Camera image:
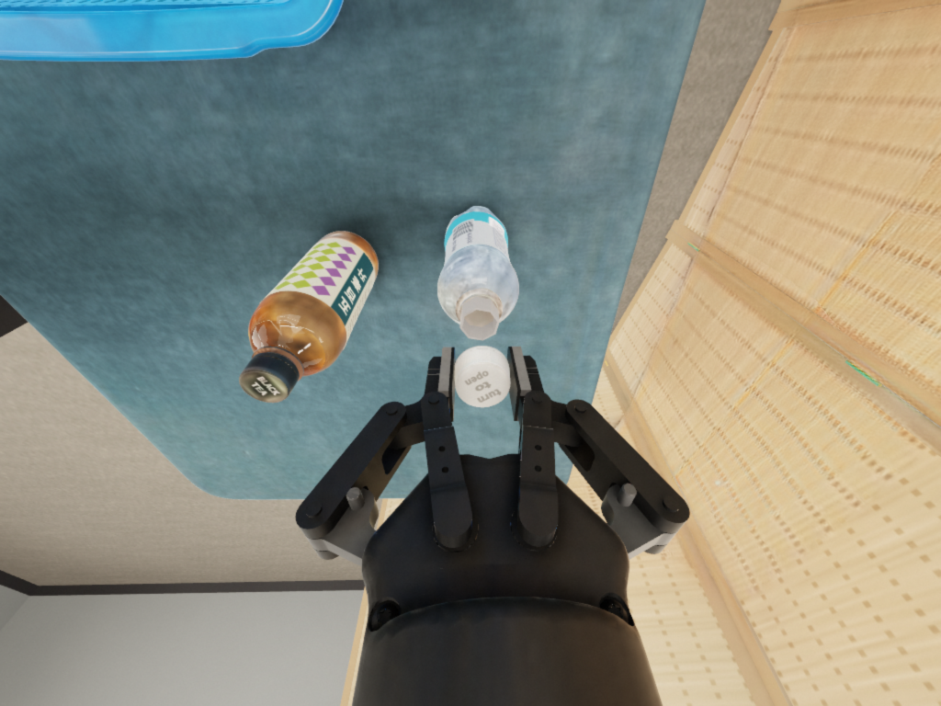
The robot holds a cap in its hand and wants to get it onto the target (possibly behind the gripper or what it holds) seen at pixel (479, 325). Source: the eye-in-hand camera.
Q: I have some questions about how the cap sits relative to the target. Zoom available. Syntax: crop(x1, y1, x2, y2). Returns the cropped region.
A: crop(390, 270, 540, 420)
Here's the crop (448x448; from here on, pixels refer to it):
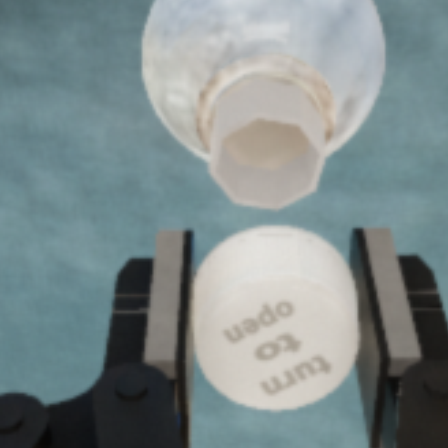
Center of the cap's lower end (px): (273, 296)
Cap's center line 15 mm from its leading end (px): (277, 342)
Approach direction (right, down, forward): [0.00, -0.63, 0.78]
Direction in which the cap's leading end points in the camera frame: [-0.02, -0.49, 0.87]
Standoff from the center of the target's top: 36 mm

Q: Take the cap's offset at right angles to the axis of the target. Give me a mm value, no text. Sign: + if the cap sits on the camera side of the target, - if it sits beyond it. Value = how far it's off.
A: -6

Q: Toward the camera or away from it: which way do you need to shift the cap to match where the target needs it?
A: Toward

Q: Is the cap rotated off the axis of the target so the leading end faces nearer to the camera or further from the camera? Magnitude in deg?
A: Further, 9.7°

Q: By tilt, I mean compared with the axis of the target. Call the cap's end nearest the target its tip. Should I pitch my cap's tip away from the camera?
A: No.
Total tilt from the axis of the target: 9.8°
